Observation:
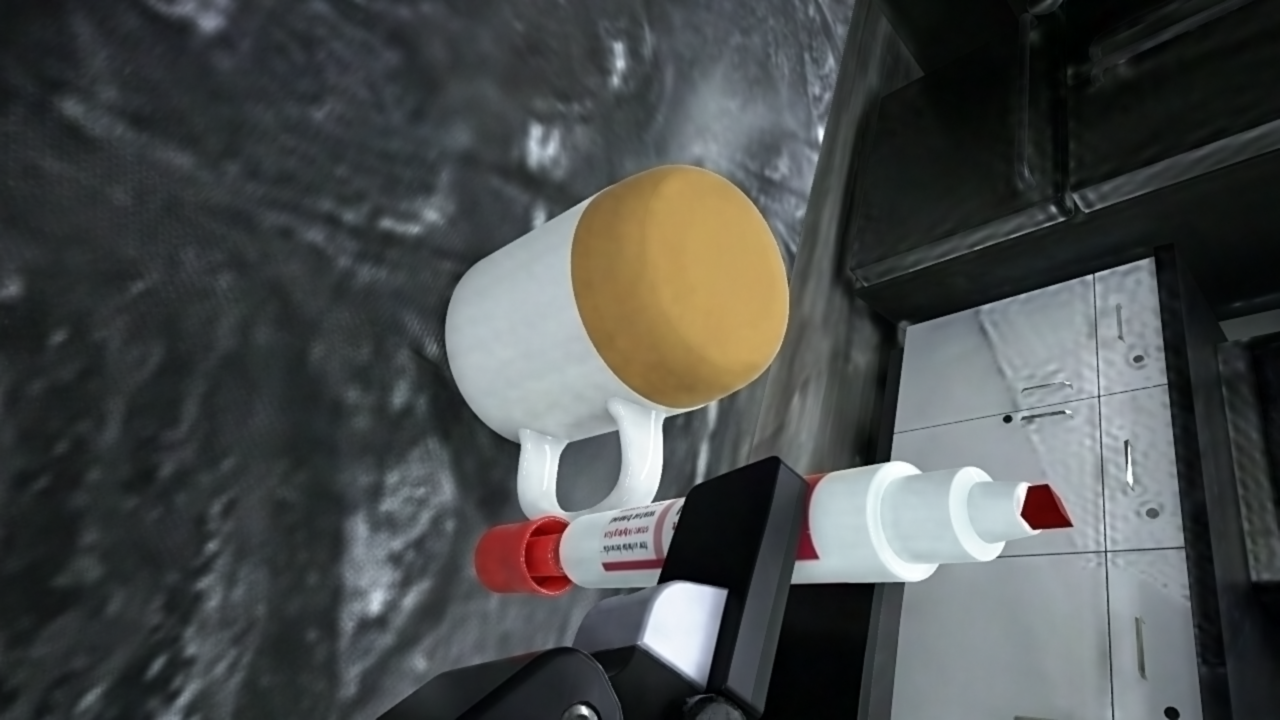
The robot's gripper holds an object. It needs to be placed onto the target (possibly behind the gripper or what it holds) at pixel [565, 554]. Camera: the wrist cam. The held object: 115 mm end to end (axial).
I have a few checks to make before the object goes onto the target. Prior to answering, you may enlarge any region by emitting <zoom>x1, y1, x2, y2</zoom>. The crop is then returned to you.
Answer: <zoom>490, 420, 710, 640</zoom>
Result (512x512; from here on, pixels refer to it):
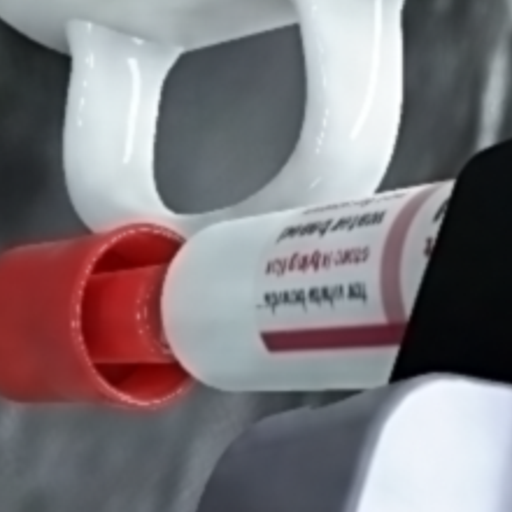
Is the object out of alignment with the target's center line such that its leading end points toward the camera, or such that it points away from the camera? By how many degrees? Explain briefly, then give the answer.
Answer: If it were straight, the object would be seen about 39° from end-on
It's seen about 29° from end-on
Its rear end leans 39 - 29 = 10° toward the camera, so its leading end points away from the camera
Answer: Away, 10°
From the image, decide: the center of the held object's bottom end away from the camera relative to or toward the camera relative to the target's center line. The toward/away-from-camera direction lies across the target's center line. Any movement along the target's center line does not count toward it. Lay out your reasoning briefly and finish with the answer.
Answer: Leading end at (231, 305), target at (175, 312)
Gap along the axis ≈ 2.0 mm
Pushed straight on, it lands at (219, 306)
Its miss has a component of 44.7 px away from the camera
Scale that way ≈ 7.75 px/mm
Offset = 44.7 / 7.75 = 5.8 mm
Answer: Away
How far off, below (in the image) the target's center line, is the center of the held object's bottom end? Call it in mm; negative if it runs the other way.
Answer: -0.2
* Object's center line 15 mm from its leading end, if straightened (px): (329, 297)
